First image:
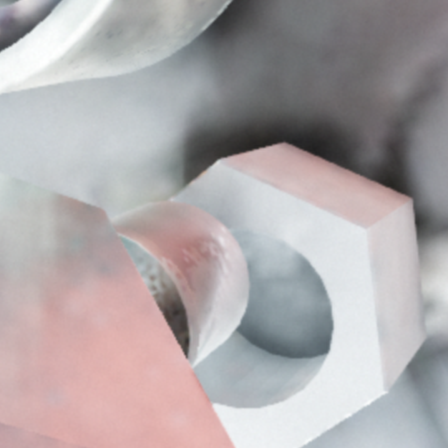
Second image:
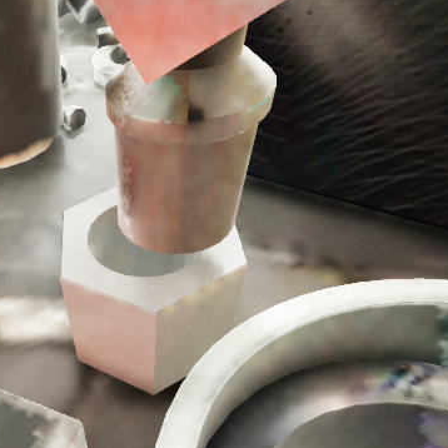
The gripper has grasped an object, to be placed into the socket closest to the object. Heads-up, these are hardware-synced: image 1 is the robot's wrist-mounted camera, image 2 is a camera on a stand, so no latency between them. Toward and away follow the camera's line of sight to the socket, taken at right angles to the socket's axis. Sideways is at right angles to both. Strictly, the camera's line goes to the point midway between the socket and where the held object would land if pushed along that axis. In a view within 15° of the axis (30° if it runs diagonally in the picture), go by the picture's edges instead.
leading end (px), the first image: (170, 280)
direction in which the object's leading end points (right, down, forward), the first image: [0.40, -0.20, 0.90]

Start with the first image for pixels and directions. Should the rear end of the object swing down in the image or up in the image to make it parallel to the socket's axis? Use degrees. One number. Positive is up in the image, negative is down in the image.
1.0

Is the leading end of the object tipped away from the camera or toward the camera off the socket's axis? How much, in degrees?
toward, 2.0°
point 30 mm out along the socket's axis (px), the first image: (154, 377)
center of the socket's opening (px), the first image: (238, 319)
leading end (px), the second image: (174, 216)
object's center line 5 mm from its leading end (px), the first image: (155, 288)
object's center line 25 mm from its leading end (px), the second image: (187, 68)
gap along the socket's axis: 10.7 mm
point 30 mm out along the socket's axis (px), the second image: (145, 92)
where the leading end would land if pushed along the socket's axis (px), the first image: (199, 265)

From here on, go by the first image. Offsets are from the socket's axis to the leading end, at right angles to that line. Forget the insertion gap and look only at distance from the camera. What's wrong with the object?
Too far from the camera.

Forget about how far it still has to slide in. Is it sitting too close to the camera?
No
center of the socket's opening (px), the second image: (145, 234)
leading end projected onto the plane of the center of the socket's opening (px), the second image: (171, 258)
